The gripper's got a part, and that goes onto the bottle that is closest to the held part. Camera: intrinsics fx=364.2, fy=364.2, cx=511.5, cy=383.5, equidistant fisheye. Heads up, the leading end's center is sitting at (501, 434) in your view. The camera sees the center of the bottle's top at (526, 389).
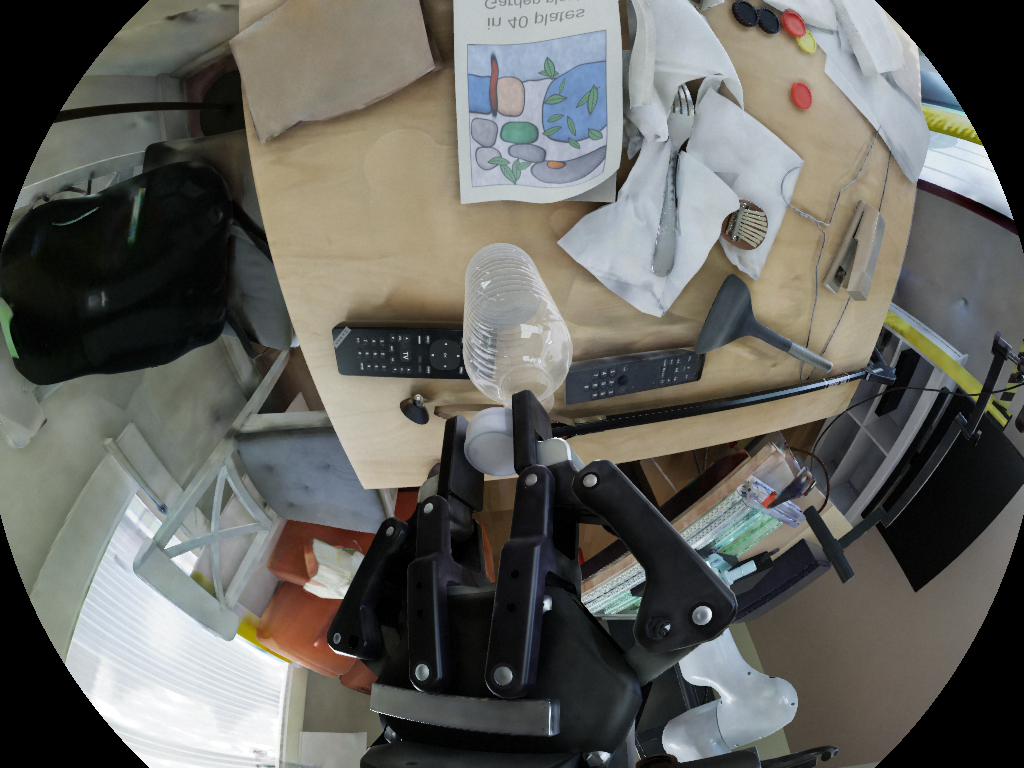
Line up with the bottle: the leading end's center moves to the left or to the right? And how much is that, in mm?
14.1 mm right

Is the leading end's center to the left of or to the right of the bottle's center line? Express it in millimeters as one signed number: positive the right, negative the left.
-14.1

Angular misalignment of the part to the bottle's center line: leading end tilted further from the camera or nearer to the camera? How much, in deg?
4.2° further

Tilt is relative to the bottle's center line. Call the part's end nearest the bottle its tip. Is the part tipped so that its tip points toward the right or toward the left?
Its tip points toward the right.

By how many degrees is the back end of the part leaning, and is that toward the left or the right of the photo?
10.7°, toward the left.

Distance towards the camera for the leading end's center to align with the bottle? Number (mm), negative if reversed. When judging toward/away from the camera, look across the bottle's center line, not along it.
-2.3

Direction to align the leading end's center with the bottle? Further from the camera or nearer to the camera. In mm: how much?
2.3 mm further

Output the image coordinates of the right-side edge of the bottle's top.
(554, 385)

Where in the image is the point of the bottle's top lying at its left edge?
(497, 394)

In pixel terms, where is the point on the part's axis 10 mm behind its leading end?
(498, 451)

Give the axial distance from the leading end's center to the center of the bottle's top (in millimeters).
30.4

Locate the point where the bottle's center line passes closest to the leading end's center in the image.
(535, 433)

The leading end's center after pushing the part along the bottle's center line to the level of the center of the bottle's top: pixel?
(496, 390)
